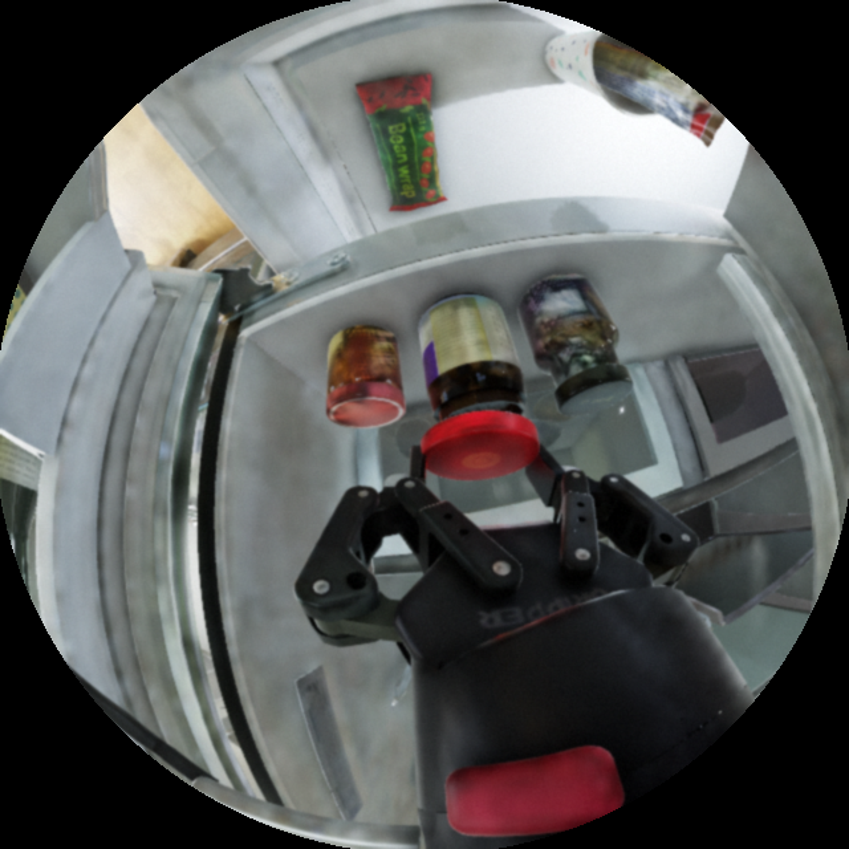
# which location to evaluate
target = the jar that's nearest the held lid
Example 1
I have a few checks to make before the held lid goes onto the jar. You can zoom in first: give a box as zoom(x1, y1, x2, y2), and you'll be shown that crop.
zoom(330, 290, 560, 520)
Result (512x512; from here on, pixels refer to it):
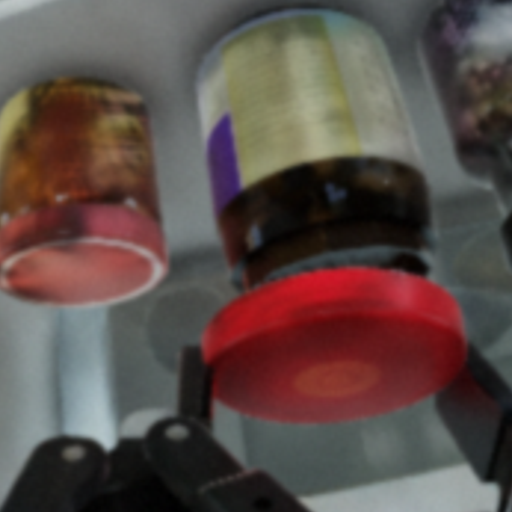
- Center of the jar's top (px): (339, 288)
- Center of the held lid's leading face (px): (332, 338)
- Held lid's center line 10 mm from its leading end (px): (336, 376)
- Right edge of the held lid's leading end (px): (461, 320)
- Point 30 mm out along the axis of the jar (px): (358, 385)
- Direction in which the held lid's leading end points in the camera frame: [-0.01, -0.86, 0.51]
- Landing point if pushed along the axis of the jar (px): (315, 252)
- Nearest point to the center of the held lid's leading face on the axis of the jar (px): (354, 363)
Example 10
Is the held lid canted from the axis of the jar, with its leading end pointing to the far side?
Yes
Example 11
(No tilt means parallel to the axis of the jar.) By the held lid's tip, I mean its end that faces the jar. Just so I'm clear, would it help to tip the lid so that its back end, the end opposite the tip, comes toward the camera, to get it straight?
No
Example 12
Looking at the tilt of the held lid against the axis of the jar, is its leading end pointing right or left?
Right
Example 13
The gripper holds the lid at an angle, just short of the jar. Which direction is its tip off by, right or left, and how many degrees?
Right, 4 degrees
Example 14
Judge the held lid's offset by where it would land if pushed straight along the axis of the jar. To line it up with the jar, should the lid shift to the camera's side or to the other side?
the other side
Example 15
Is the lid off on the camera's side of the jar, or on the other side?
the camera's side
